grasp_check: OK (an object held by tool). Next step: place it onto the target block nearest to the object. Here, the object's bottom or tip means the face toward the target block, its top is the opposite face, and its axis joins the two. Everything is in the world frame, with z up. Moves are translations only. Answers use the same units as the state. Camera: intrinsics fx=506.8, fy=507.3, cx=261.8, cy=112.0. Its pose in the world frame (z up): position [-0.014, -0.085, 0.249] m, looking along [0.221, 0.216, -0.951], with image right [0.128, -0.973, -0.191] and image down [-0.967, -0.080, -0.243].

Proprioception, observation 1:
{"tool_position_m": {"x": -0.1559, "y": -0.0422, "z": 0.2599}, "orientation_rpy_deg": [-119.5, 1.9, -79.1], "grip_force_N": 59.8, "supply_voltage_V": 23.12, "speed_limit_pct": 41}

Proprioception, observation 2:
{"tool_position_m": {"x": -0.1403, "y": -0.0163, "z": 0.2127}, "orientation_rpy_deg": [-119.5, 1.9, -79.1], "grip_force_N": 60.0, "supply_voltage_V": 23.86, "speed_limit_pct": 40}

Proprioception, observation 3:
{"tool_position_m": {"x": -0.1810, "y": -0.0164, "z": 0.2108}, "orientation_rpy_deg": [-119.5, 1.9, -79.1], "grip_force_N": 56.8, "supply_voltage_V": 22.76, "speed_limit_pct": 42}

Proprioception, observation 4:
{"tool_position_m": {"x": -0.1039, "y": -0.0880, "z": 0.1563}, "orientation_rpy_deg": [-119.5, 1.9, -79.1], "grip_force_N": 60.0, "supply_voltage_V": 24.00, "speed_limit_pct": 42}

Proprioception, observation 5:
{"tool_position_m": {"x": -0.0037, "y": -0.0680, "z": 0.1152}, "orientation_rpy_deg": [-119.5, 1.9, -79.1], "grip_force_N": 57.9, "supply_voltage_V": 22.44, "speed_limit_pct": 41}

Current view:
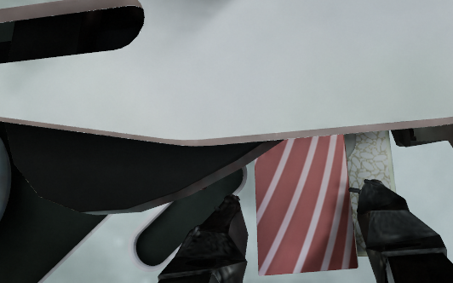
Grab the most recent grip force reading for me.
57.9 N
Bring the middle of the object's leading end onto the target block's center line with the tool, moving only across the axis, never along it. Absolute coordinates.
{"x": -0.0014, "y": -0.0752, "z": 0.1152}
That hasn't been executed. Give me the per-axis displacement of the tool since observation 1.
{"x": 0.1522, "y": -0.0258, "z": -0.1447}
